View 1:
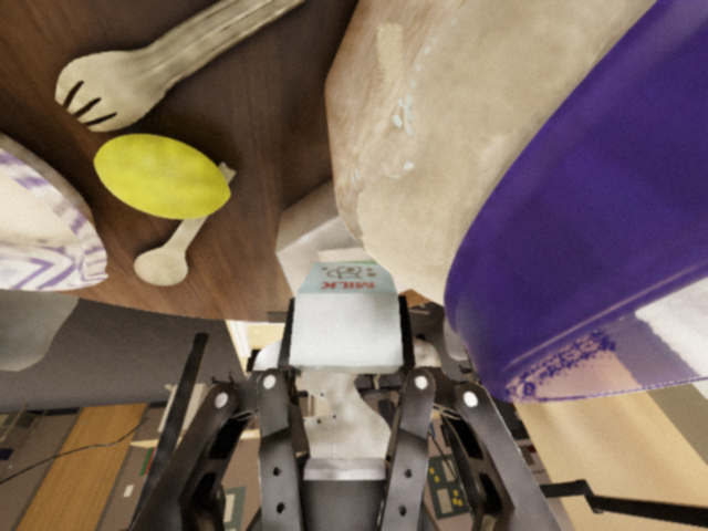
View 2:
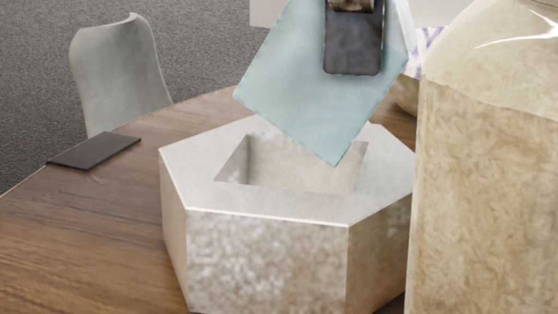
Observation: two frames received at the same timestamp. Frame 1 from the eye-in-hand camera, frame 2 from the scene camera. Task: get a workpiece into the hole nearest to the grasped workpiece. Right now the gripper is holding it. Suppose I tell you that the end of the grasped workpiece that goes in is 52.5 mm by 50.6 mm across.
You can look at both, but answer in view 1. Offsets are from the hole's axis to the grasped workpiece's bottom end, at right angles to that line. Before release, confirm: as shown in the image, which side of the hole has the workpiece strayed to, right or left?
Left
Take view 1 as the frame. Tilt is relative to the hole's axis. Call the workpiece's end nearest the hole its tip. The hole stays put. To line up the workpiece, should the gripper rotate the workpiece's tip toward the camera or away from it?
Rotate the tip 31° toward the camera.
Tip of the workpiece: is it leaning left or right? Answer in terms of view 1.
Right.
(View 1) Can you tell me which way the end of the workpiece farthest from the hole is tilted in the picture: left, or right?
Left
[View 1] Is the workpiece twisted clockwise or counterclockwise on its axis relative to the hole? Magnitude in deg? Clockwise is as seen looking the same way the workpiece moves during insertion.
clockwise, 1 degree
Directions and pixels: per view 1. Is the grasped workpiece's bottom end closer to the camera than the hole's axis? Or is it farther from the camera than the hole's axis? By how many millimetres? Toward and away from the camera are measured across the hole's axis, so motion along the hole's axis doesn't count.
farther, 1.7 mm
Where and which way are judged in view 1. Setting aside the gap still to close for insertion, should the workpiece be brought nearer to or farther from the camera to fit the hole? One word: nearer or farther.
nearer
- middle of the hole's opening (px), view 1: (354, 273)
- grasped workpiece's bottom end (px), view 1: (351, 292)
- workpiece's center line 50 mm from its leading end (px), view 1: (347, 331)
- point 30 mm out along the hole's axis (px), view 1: (358, 305)
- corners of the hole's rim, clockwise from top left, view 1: (311, 252), (393, 243), (387, 289), (322, 296)
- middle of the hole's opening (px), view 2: (294, 160)
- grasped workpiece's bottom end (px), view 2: (293, 120)
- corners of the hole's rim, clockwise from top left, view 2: (248, 130), (369, 141), (351, 196), (211, 181)
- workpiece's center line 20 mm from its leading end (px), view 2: (318, 81)
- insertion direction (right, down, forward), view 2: [-0.01, 0.92, 0.39]
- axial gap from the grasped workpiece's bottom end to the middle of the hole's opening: 16.8 mm
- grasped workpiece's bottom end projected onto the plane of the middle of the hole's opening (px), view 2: (292, 156)
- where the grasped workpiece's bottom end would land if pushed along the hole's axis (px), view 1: (349, 275)
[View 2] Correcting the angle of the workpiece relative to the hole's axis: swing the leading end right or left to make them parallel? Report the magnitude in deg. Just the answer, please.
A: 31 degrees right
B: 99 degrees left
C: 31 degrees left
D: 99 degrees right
A
